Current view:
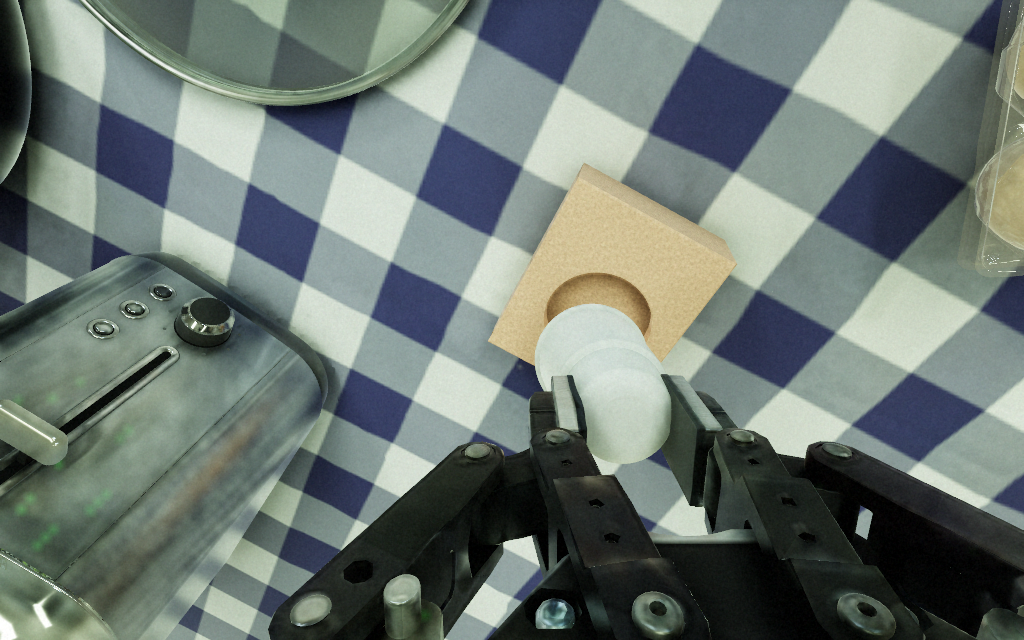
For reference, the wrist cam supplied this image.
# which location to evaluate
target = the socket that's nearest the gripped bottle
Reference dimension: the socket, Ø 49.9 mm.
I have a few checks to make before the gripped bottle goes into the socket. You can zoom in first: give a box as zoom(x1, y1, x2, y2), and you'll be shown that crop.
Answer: zoom(470, 250, 860, 640)
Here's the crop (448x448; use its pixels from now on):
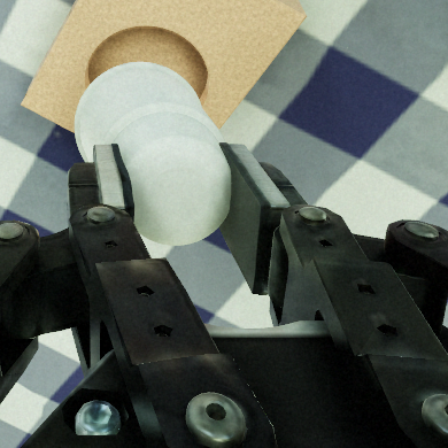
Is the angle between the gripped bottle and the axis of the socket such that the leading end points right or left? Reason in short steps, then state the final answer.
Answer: Leading end at (138, 124)
50 mm back along its center line: (163, 168)
If it were straight, that would be at (128, 213)
The difference has a component of 30.2 px right
At about 3.64 px/mm, that's 30.2 / 3.64 = 8.3 mm
Its rear end leans asin(8.3 / 50) = 10° that way, so its leading end points left
=> Left
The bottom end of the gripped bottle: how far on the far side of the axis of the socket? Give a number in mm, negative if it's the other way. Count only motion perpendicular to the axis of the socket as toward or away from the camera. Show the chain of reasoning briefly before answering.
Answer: Leading end at (138, 124), socket at (145, 83)
Gap along the axis ≈ 37.3 mm
Pushed straight in, it lands at (143, 78)
Its miss has a component of 4.2 px to the near side
Scale that way ≈ 2.21 px/mm
Offset = 4.2 / 2.21 = 1.9 mm
=> -1.9
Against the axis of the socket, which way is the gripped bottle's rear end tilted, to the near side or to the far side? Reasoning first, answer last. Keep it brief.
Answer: Leading end at (138, 124)
50 mm back along its center line: (163, 168)
If it were straight, that would be at (128, 213)
The difference has a component of 42.7 px to the near side
At about 2.94 px/mm, that's 42.7 / 2.94 = 14.5 mm
Its rear end leans asin(14.5 / 50) = 17° that way, so its leading end points to the far side
=> Near side
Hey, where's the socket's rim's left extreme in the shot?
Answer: (84, 76)
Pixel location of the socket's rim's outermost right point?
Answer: (208, 90)
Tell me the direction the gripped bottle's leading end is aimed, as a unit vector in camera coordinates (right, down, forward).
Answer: [0.00, -0.17, 0.99]
